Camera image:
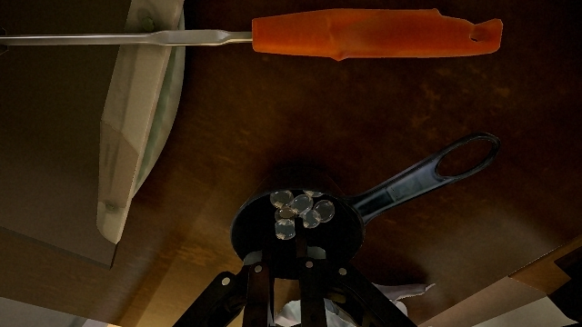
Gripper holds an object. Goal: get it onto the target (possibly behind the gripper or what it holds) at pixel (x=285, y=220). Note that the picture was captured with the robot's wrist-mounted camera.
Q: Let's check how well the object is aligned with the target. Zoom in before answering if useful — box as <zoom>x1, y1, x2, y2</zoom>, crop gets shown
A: <zoom>240, 180, 340, 280</zoom>
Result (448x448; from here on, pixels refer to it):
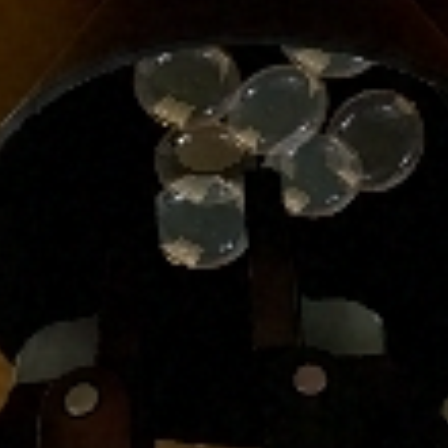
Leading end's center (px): (203, 207)
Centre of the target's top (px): (203, 184)
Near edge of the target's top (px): (205, 160)
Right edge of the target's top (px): (234, 186)
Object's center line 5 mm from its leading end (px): (203, 228)
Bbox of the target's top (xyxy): [172, 161, 234, 206]
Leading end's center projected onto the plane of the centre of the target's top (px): (204, 185)
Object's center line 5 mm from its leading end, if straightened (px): (201, 229)

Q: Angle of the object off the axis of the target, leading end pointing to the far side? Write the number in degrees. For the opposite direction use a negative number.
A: 4

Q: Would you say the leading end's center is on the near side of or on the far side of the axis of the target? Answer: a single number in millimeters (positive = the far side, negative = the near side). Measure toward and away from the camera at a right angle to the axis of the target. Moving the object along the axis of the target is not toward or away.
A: 0.4

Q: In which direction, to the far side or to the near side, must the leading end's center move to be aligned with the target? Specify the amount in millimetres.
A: 0.4 mm to the near side
